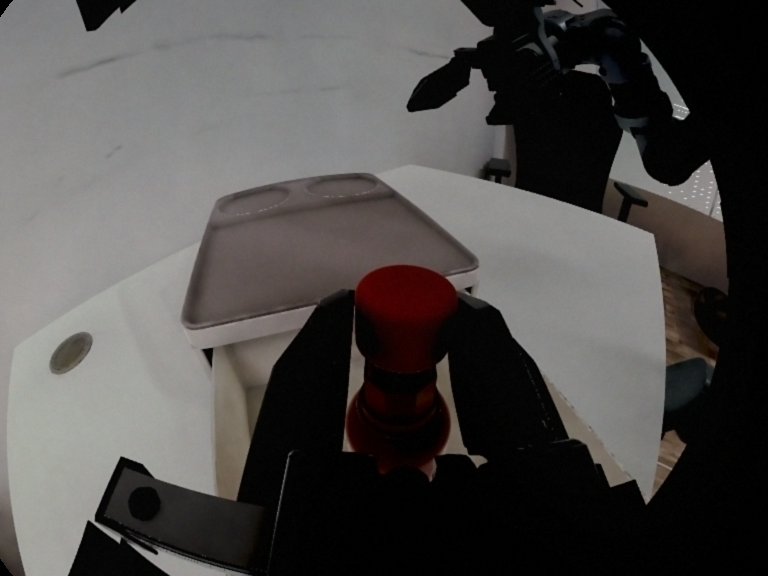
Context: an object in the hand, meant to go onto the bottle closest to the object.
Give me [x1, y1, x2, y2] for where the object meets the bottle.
[280, 250, 470, 440]
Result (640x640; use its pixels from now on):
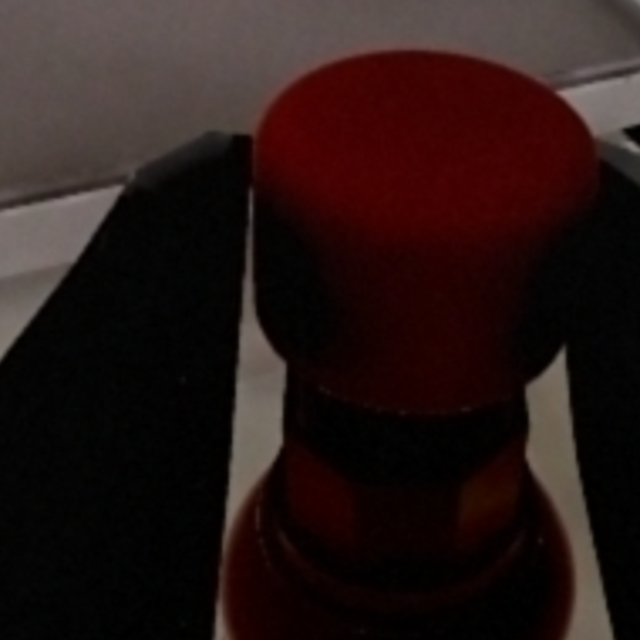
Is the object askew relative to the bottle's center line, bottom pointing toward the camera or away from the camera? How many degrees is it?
toward, 2°
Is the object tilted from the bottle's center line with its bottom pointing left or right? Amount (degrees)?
left, 3°
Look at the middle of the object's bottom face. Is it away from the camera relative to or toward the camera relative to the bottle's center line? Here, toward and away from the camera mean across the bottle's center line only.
away
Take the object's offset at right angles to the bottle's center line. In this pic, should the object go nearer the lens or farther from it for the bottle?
Nearer
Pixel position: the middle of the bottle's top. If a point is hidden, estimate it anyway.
[406, 387]
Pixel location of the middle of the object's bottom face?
[412, 300]
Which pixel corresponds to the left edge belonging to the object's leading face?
[255, 288]
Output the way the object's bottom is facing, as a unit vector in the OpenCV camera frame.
[-0.04, 0.84, 0.54]
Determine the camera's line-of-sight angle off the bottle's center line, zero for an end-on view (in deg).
41°
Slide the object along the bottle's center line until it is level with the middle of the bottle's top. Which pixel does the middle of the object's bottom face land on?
[410, 347]
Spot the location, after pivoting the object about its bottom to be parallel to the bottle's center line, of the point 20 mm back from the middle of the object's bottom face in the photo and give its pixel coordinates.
[418, 129]
